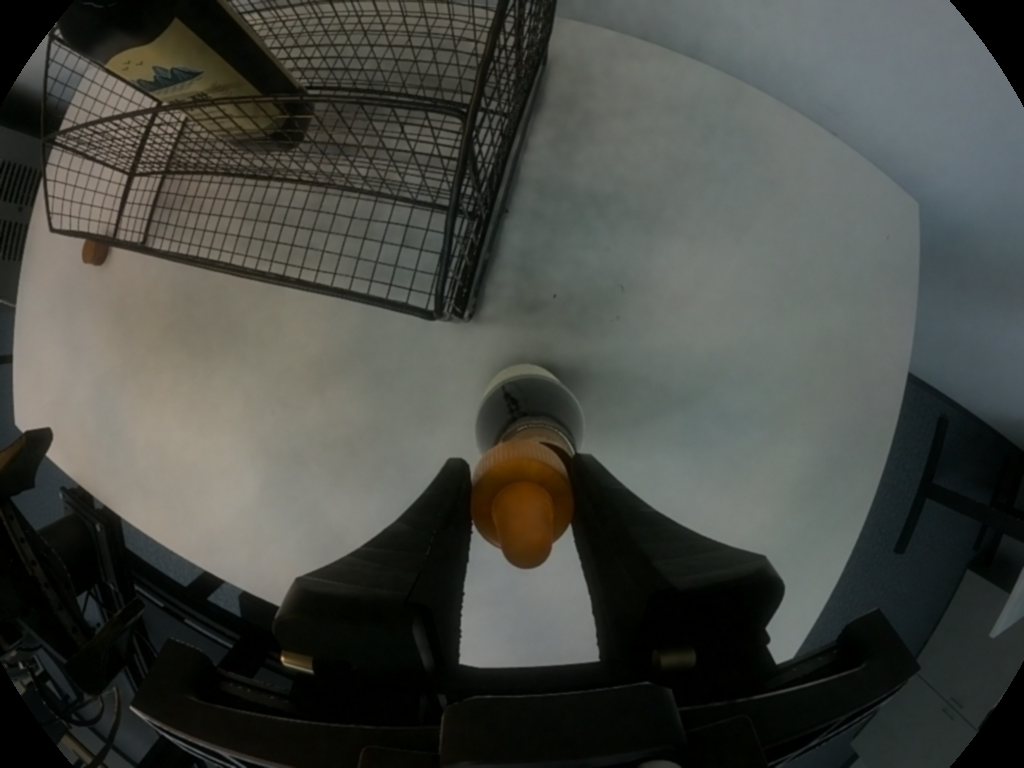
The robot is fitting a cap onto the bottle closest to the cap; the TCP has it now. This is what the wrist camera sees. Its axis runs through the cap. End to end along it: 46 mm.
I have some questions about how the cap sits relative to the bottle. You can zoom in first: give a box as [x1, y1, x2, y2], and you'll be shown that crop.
[420, 400, 620, 600]
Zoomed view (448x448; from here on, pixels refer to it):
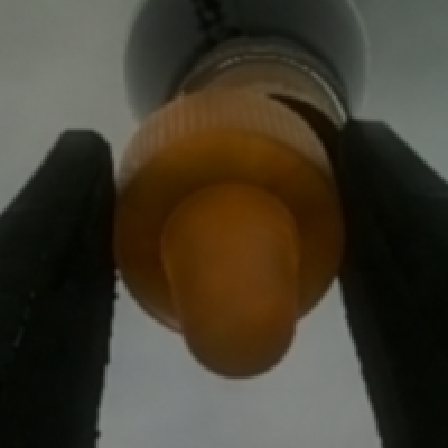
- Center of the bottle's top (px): (268, 175)

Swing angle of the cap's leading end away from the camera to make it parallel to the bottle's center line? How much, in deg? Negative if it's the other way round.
-1.2

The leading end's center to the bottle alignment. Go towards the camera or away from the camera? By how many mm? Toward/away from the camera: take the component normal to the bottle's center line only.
Towards, 0.2 mm

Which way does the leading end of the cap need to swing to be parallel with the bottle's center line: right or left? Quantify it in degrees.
Right, 1.0°
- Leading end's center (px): (223, 191)
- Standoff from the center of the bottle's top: 3.9 mm
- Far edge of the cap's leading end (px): (237, 287)
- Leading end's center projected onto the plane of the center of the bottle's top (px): (223, 182)
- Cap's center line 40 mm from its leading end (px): (238, 320)
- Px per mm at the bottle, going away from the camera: 6.2
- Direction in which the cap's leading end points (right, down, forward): [-0.02, -0.10, 1.00]
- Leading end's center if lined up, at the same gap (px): (270, 184)
